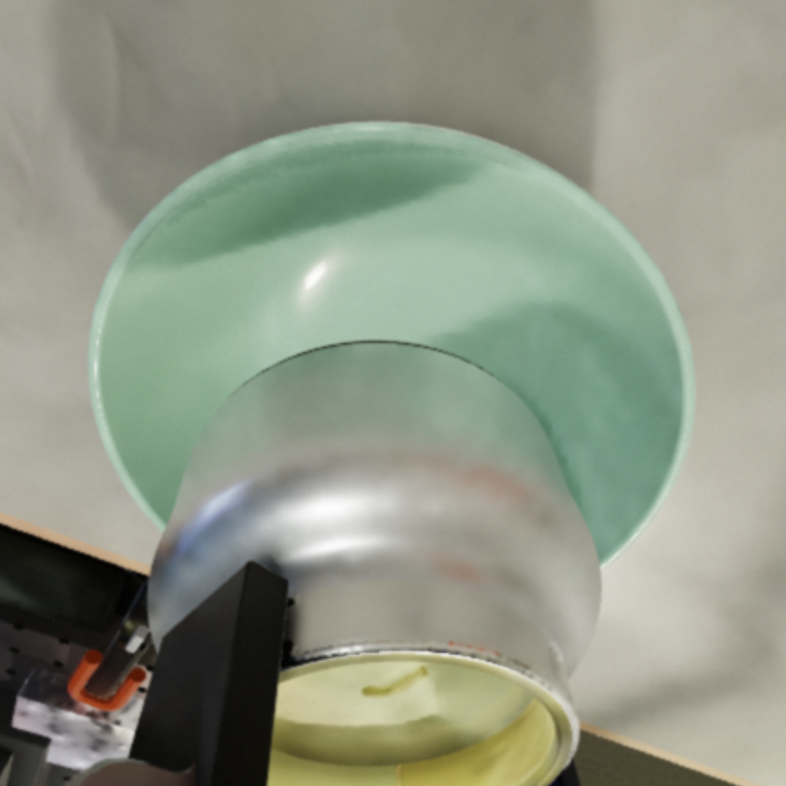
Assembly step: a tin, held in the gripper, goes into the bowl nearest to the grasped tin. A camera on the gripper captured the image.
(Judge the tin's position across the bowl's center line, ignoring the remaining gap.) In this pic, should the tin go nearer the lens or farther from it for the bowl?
Farther
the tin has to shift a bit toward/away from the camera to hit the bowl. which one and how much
away, 2 mm
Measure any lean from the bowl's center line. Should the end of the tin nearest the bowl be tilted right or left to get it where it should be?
right
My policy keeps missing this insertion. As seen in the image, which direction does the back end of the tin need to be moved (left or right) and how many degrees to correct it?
Left, 8 degrees
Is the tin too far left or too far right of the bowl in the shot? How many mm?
Left, 1 mm
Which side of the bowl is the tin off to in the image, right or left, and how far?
Left, 1 mm
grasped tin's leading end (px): [373, 491]
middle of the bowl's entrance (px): [383, 448]
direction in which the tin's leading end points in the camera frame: [-0.06, -0.59, 0.81]
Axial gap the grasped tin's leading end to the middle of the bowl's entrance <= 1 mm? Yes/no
no
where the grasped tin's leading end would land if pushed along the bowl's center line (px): [381, 442]
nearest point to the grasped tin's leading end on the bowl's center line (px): [376, 497]
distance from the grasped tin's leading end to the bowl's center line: 2 mm
